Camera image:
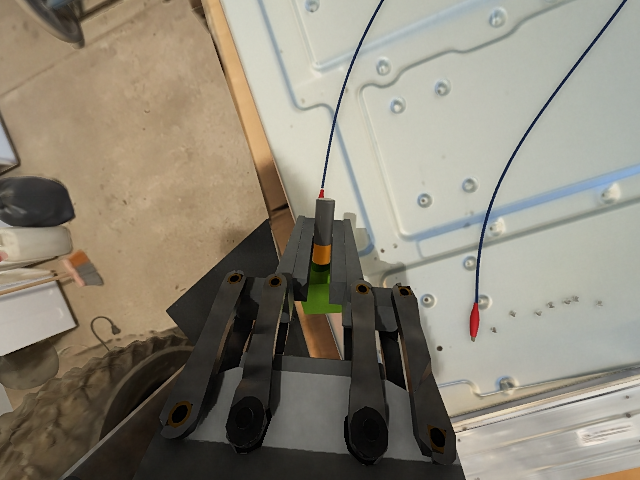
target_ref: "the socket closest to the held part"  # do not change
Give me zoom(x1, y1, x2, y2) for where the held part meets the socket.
zoom(280, 190, 380, 290)
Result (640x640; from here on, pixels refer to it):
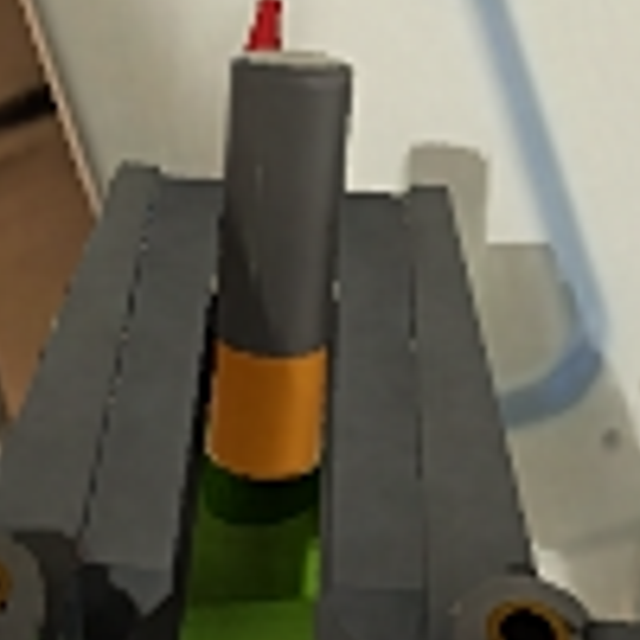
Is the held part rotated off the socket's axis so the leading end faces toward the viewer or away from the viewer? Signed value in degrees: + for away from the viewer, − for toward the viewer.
-13
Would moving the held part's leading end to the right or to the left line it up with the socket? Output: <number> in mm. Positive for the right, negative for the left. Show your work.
Leading end at (262, 464), socket at (263, 478)
Gap along the axis ≈ 2.7 mm
Pushed straight in, it lands at (265, 480)
Its miss has a component of 2.4 px to the right
Scale that way ≈ 7.96 px/mm
Offset = 2.4 / 7.96 = 0.3 mm
So: -0.3
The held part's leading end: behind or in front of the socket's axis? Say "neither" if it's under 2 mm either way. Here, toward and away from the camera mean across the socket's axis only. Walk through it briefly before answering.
Leading end at (262, 464), socket at (263, 478)
Gap along the axis ≈ 2.7 mm
Pushed straight in, it lands at (265, 480)
Its miss has a component of 2.3 px toward the viewer
Scale that way ≈ 5.37 px/mm
Offset = 2.3 / 5.37 = 0.4 mm
So: neither
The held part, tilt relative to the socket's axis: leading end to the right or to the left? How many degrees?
left, 14°
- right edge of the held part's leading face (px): (311, 465)
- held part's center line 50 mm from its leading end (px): (292, 61)
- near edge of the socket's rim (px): (272, 524)
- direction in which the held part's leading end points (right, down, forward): [-0.06, 0.93, 0.36]
